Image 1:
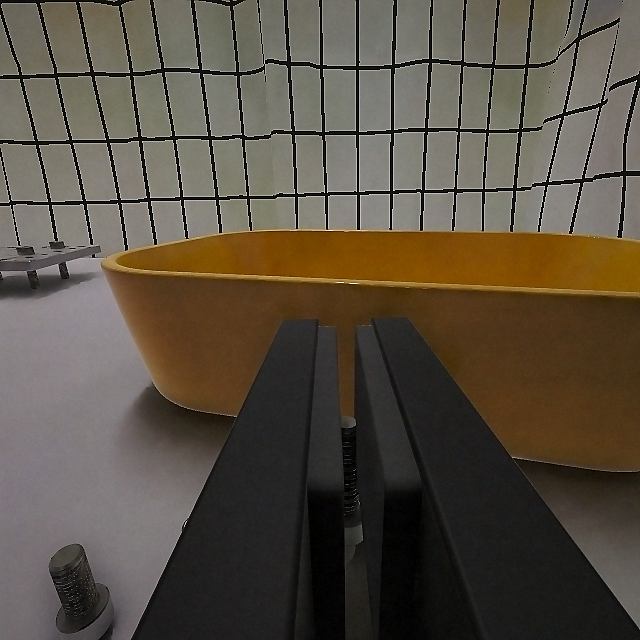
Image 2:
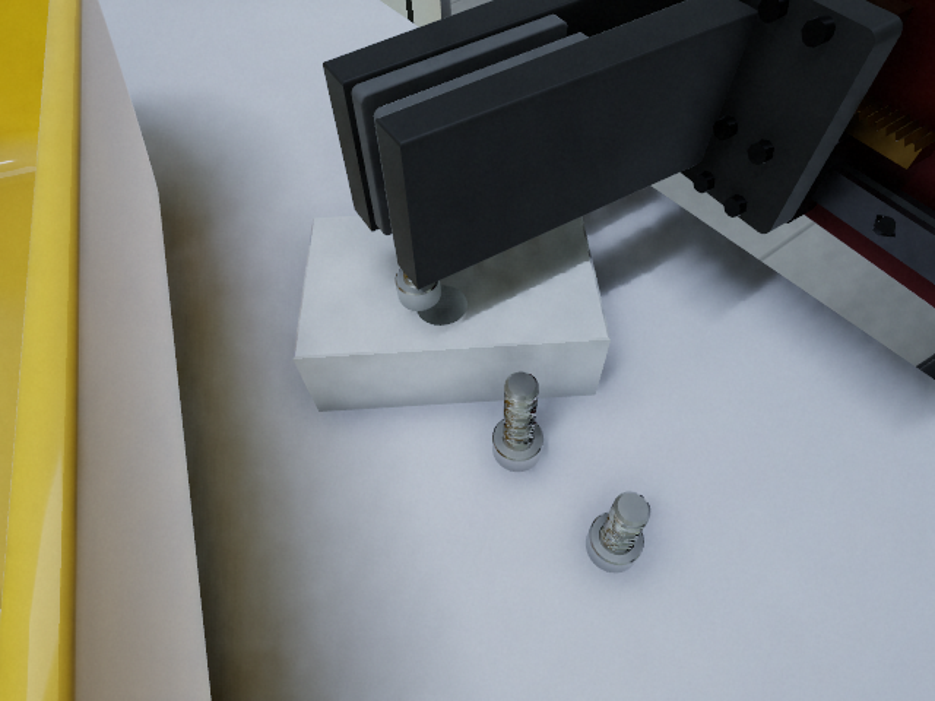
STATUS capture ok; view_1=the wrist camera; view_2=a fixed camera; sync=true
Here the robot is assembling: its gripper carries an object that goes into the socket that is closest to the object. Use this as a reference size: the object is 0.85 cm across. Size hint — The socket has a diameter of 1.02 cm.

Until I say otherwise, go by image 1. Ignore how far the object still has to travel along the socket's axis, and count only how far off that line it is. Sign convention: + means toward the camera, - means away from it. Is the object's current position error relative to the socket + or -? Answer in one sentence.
The error is -.
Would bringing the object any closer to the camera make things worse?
No
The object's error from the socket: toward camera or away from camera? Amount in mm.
Away from camera, 2.9 mm.
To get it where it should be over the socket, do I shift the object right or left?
left
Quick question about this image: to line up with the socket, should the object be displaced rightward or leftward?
It should be displaced leftward.
